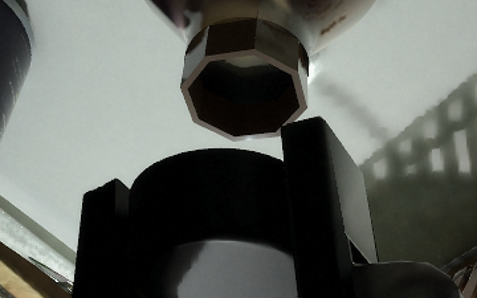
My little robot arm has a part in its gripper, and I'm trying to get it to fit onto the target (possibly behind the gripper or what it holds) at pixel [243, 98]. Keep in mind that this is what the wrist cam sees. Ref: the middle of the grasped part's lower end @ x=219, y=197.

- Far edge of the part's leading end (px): x=214, y=241
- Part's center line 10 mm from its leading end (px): x=220, y=250
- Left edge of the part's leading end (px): x=129, y=196
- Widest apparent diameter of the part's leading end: 181 px
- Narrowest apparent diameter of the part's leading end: 95 px
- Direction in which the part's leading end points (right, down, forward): [0.03, -0.77, 0.63]
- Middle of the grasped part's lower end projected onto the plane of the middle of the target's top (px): x=231, y=88
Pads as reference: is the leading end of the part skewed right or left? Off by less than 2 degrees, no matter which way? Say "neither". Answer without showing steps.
neither
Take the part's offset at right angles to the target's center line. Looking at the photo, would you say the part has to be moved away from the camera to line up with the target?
Yes
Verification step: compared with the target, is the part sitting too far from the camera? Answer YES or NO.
NO
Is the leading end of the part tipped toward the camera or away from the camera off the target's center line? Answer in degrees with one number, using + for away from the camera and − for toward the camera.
-9
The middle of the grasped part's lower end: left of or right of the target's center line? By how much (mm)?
3 mm left
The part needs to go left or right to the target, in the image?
Right
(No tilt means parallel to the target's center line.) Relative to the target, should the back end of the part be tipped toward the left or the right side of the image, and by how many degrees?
Toward the left side, 7 degrees
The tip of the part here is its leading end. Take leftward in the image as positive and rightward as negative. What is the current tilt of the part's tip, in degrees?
7°
